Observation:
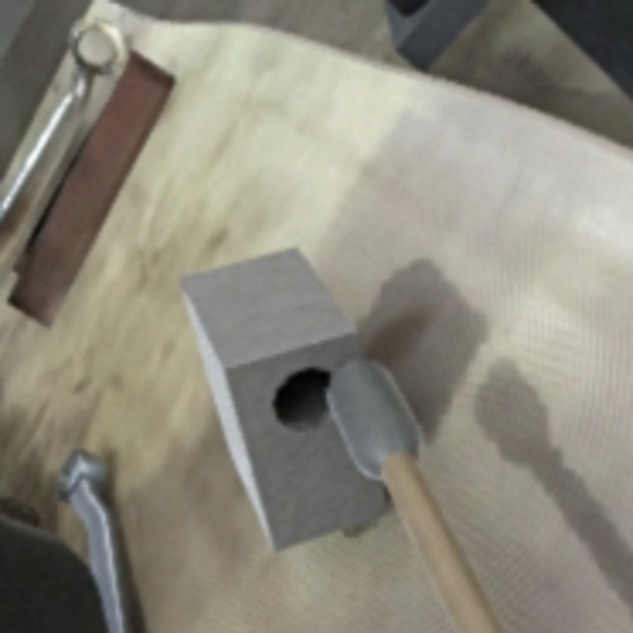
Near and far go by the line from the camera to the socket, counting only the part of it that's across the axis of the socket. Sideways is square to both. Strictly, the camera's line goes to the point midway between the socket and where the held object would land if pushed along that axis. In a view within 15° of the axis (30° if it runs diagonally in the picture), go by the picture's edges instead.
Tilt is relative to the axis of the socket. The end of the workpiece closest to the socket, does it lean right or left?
It leans right.

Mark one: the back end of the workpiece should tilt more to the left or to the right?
right

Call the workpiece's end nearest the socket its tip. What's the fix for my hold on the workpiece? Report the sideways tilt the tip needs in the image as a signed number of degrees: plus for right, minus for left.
-4°

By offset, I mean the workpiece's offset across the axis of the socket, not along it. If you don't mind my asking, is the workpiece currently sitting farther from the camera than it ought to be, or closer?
closer

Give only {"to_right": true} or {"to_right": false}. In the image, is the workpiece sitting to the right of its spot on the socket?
{"to_right": true}
